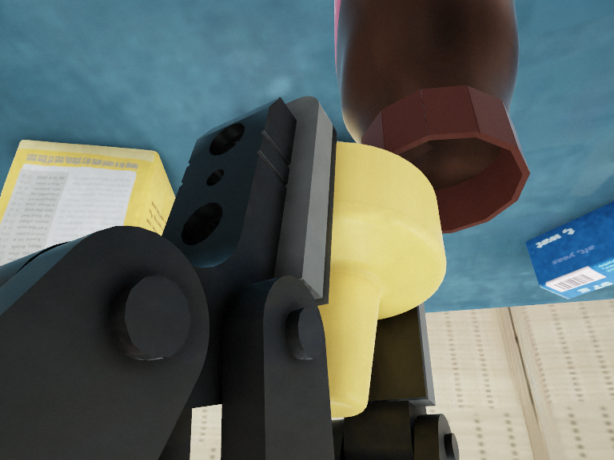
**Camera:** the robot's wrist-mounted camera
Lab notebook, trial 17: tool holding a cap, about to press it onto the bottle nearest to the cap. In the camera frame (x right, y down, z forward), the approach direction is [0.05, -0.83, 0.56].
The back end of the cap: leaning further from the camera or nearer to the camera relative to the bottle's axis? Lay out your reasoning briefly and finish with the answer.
If it were straight, the cap would be seen about 54° from end-on
It's seen about 51° from end-on
Its back end leans 54 - 51 = 3° nearer to the camera, so its leading end points further from the camera
So: Nearer

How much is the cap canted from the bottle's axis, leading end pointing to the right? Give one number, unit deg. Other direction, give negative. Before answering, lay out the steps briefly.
Leading end at (338, 214)
30 mm back along its center line: (333, 349)
If it were straight, that would be at (337, 353)
The difference has a component of 2.5 px to the left
At about 5.71 px/mm, that's 2.5 / 5.71 = 0.4 mm
Its back end leans asin(0.4 / 30) = 1° that way, so its leading end points to the right
So: +1

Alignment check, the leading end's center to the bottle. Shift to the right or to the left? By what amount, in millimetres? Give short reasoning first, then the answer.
Leading end at (338, 214), bottle at (442, 191)
Gap along the axis ≈ 6.8 mm
Pushed straight on, it lands at (338, 190)
Its miss has a component of 103.5 px to the left
Scale that way ≈ 4.58 px/mm
Offset = 103.5 / 4.58 = 22.6 mm
So: 22.6 mm right
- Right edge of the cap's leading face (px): (437, 206)
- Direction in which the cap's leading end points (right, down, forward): [0.07, -0.79, 0.60]
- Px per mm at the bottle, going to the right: 4.7
